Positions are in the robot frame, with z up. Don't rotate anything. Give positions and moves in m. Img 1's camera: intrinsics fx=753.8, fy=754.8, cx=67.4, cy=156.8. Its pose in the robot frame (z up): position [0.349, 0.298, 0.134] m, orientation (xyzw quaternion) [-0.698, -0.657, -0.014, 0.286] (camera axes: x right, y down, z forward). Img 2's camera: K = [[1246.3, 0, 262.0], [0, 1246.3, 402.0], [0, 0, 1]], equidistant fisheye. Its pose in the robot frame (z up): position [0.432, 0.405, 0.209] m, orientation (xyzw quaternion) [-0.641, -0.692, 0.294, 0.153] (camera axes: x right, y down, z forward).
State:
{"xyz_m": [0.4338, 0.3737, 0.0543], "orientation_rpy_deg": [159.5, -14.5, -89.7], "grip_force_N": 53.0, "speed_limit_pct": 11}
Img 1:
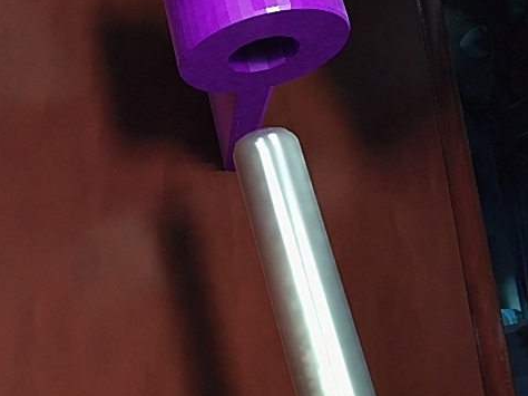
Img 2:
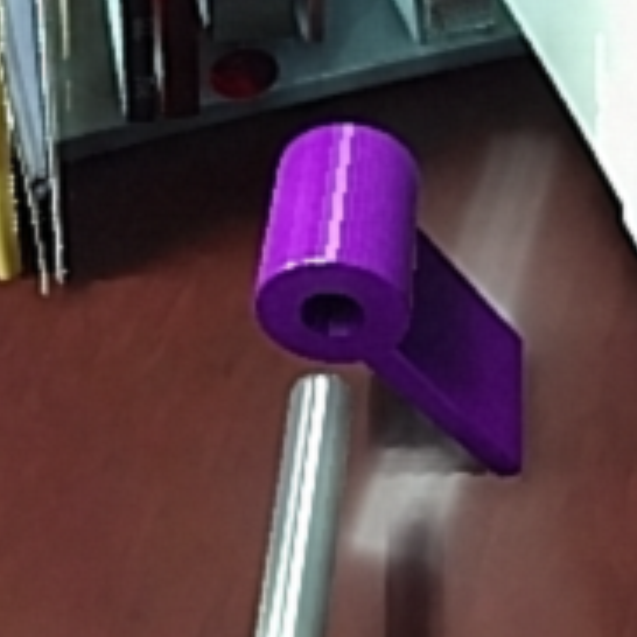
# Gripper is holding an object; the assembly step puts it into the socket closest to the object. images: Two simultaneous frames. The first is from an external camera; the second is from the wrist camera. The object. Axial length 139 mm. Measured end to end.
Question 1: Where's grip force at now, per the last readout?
53.0 N
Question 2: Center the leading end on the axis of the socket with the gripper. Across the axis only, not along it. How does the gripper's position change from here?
[0.0000, 0.0008, 0.0039]
